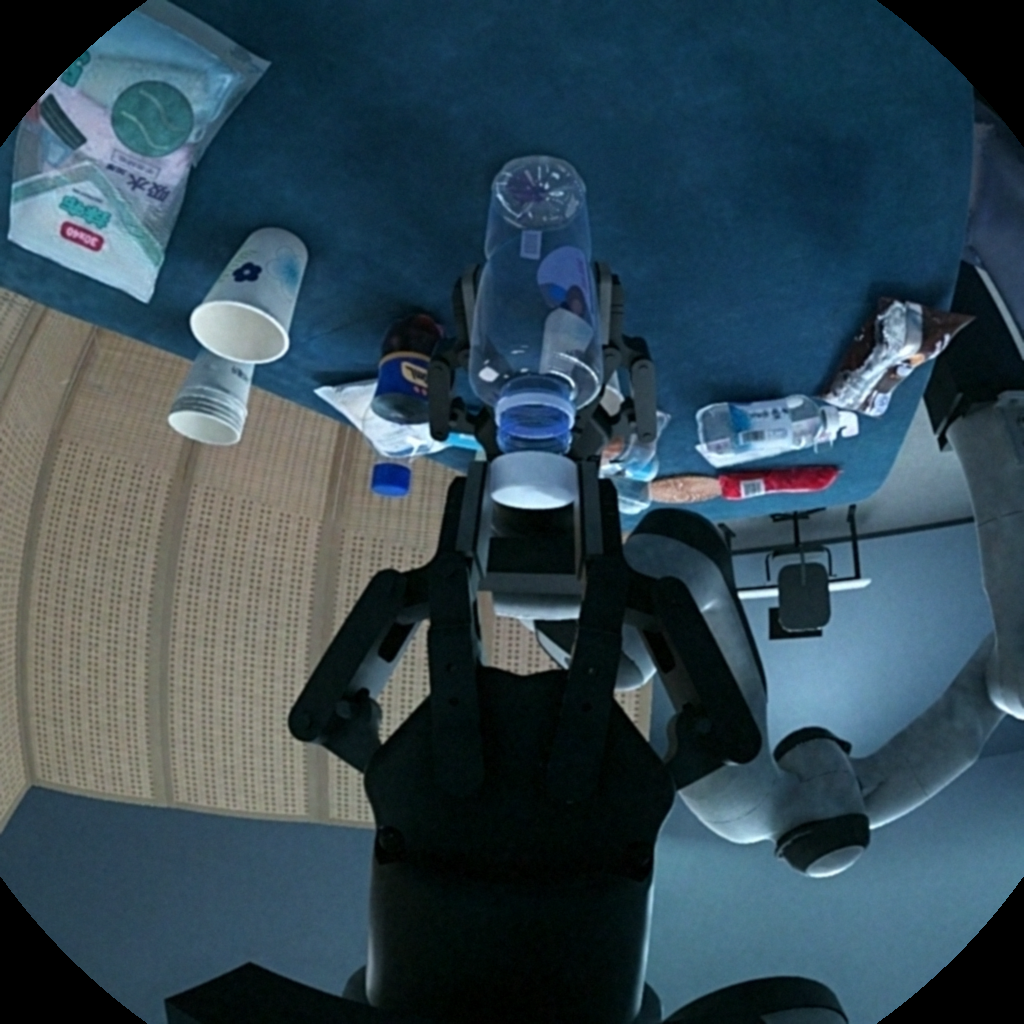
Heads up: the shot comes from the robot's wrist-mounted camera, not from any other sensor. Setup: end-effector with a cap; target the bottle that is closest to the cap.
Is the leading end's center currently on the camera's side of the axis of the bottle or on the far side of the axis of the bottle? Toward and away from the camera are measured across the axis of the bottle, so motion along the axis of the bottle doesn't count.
Camera's side
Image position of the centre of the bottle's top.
[533, 447]
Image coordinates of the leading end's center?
[533, 467]
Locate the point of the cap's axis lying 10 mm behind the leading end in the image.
[533, 493]
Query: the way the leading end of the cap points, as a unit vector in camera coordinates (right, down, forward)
[0.05, -0.97, 0.24]
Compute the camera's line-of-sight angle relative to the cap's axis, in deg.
70
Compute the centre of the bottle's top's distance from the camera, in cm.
16.9 cm
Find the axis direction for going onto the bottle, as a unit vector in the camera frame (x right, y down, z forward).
[0.04, -0.97, 0.26]
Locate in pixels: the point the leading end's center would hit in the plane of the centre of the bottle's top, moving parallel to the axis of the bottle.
[534, 440]
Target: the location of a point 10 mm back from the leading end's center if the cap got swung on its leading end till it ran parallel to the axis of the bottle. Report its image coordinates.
[533, 493]
